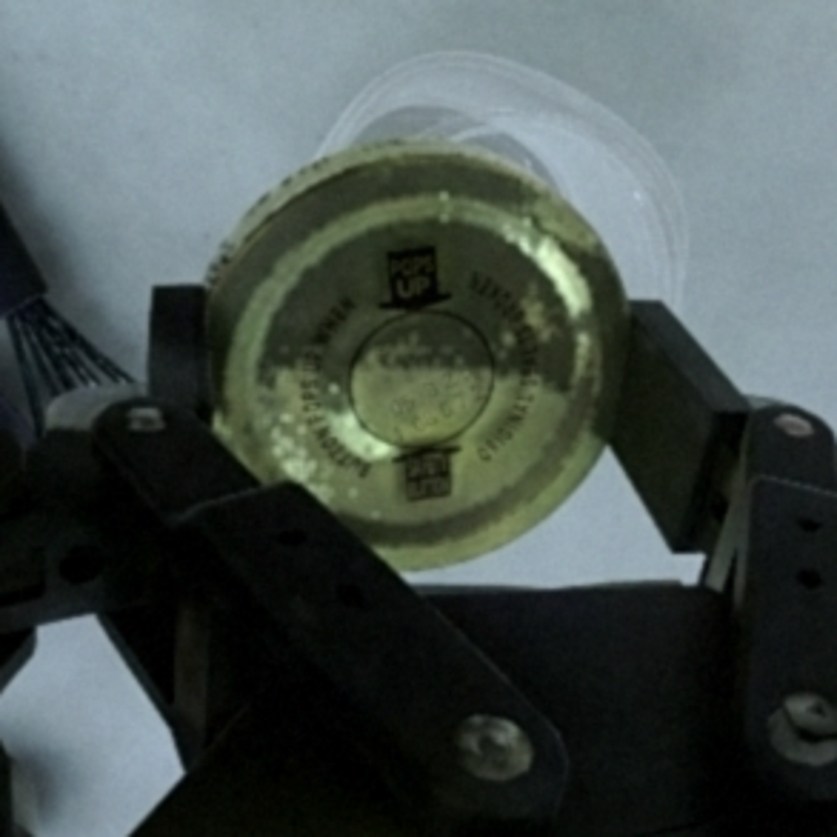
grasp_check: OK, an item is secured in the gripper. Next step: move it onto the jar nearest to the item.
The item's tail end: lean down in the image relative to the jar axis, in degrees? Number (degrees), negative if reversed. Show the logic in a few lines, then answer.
Leading end at (405, 352)
10 mm back along its center line: (419, 379)
If it were straight, that would be at (410, 363)
The difference has a component of 16.0 px down in the image
At about 6.96 px/mm, that's 16.0 / 6.96 = 2.3 mm
Its tail end leans asin(2.3 / 10) = 13° that way, so its leading end points up in the image
So: 13

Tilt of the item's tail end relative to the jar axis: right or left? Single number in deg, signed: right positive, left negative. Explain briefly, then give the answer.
Leading end at (405, 352)
10 mm back along its center line: (419, 379)
If it were straight, that would be at (410, 363)
The difference has a component of 9.7 px right
At about 6.99 px/mm, that's 9.7 / 6.99 = 1.4 mm
Its tail end leans asin(1.4 / 10) = 8° that way, so its leading end points left
So: 8

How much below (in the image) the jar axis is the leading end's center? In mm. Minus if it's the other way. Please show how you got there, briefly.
Leading end at (405, 352), jar at (518, 292)
Gap along the axis ≈ 19.1 mm
Pushed straight on, it lands at (397, 334)
Its miss has a component of 43.9 px down in the image
Scale that way ≈ 5.98 px/mm
Offset = 43.9 / 5.98 = 7.3 mm
So: 7.3

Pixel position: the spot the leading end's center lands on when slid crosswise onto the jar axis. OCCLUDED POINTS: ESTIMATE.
(539, 306)
